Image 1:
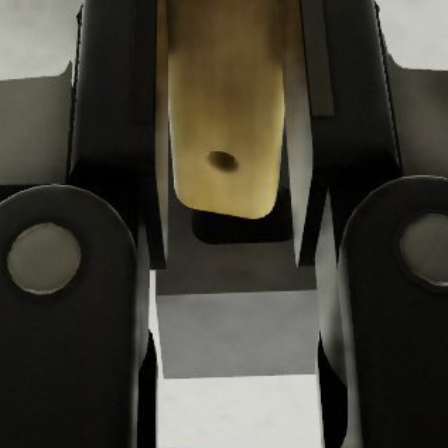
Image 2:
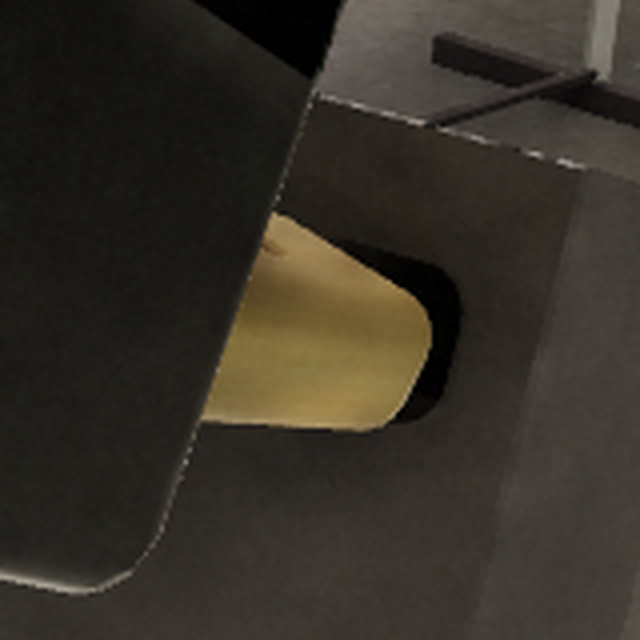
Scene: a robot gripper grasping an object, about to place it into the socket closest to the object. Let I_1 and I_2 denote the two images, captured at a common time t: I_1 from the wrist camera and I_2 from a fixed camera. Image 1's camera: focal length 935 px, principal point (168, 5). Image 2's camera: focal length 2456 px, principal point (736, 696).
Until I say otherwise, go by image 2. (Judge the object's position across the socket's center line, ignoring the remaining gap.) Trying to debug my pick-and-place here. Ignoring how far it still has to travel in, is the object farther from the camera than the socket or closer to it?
Closer

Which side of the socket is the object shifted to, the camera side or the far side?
The camera side, 2.5 mm.

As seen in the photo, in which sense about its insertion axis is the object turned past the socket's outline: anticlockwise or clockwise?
clockwise

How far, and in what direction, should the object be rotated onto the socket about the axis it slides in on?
14 degrees counterclockwise

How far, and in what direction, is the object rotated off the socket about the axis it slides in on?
14 degrees clockwise
